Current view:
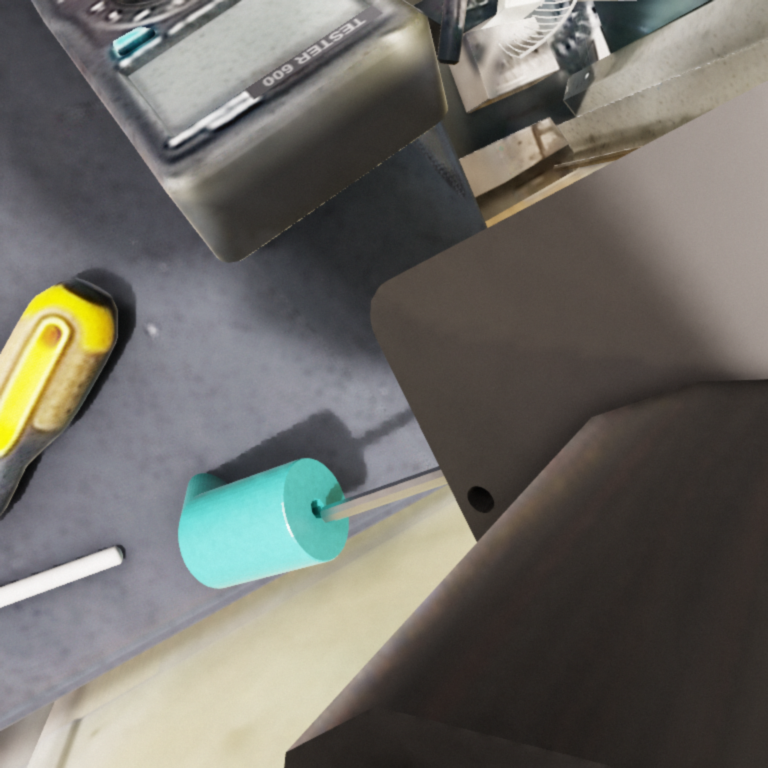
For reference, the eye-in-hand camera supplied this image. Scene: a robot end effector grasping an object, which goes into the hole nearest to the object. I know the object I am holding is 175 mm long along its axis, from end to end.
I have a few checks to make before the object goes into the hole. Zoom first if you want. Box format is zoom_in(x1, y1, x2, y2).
zoom_in(280, 450, 410, 580)
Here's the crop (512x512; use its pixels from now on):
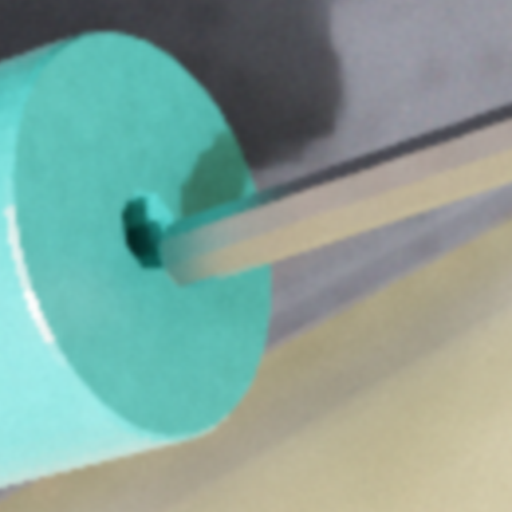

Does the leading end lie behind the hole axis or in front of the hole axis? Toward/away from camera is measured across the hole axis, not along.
in front

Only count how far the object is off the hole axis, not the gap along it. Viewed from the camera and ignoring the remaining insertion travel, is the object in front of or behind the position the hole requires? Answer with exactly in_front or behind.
in_front

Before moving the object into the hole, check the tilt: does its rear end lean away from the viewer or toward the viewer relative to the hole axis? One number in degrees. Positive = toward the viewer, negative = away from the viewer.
-2

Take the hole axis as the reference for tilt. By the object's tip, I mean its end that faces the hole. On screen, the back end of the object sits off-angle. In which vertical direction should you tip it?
Down

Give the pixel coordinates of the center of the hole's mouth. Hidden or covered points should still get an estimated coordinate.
(149, 229)

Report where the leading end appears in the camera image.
(172, 259)

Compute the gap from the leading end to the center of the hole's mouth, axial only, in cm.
0.25 cm

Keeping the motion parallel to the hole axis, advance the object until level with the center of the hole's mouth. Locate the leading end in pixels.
(146, 266)

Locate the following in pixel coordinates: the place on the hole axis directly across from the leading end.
(175, 222)

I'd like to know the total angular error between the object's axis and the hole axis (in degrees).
3 deg

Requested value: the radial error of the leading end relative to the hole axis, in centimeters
0.30 cm
